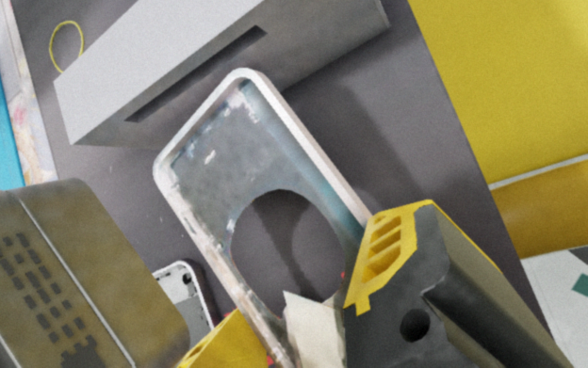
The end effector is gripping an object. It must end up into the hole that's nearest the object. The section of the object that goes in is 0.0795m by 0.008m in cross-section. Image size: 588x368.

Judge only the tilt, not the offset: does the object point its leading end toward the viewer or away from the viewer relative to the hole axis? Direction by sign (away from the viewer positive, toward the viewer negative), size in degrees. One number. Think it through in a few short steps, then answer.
If it were straight, the object would be seen about 68° from end-on
It's seen about 65° from end-on
Its tail end leans 68 - 65 = 3° toward the viewer, so its leading end points away from the viewer
=> 3
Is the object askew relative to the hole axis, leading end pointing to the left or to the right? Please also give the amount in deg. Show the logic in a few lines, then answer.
Leading end at (195, 118)
50 mm back along its center line: (255, 203)
If it were straight, that would be at (228, 217)
The difference has a component of 29.8 px to the right
At about 2.21 px/mm, that's 29.8 / 2.21 = 13.5 mm
Its tail end leans asin(13.5 / 50) = 16° that way, so its leading end points to the left
=> left, 16 deg
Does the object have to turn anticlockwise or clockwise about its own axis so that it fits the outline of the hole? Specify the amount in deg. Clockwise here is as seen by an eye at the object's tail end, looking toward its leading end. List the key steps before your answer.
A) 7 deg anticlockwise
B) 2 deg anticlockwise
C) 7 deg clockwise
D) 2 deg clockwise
Across its leading end, its midline runs from (157, 161) to (240, 67)
Matched to the hole, that would run from (156, 161) to (241, 67)
So it's rolled about 2° anticlockwise
=> D
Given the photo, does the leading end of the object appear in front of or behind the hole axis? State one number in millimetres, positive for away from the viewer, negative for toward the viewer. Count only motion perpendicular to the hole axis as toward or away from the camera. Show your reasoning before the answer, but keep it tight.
Leading end at (195, 118), hole at (188, 81)
Gap along the axis ≈ 10.2 mm
Pushed straight in, it lands at (189, 99)
Its miss has a component of 18.1 px away from the viewer
Scale that way ≈ 1.04 px/mm
Offset = 18.1 / 1.04 = 17.4 mm
=> 17.4
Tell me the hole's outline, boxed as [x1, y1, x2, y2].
[122, 24, 267, 123]
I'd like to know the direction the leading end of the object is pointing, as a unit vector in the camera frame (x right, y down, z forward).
[-0.58, -0.80, 0.14]
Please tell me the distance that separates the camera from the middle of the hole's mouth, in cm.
15.4 cm
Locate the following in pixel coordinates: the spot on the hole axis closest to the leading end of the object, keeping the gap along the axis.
(195, 102)
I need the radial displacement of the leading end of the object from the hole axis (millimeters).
17.5 mm
